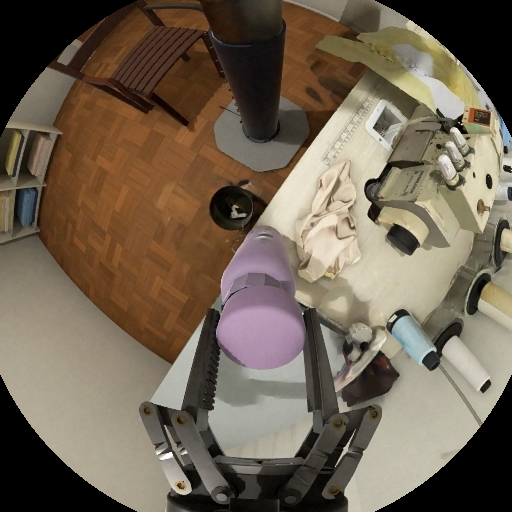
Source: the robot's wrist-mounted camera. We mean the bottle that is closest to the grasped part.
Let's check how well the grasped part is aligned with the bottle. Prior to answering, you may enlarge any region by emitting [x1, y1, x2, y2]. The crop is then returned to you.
[200, 240, 330, 370]
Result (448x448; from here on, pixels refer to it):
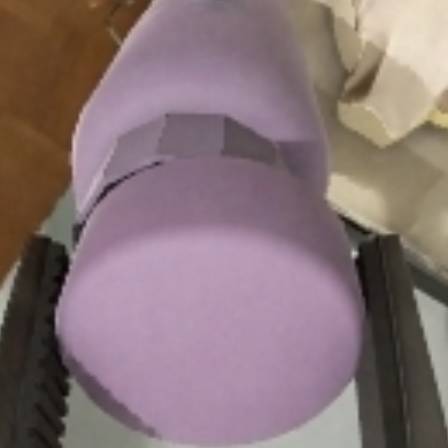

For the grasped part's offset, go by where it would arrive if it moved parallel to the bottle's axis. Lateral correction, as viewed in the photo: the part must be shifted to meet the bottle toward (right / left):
Left

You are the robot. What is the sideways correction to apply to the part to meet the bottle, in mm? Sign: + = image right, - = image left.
-5.8 mm

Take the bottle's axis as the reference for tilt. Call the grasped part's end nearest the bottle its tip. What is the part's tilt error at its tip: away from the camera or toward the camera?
The tip is off by 4° toward the camera.

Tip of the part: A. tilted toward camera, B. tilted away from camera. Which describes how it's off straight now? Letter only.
A

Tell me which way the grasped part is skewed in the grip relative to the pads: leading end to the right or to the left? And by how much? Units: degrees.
1 deg right
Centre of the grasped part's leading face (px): (214,270)
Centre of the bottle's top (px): (187,260)
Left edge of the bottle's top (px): (70,245)
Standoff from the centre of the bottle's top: 3.2 mm
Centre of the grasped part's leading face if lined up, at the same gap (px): (186,268)
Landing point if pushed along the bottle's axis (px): (215,261)
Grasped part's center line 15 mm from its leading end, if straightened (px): (210,314)
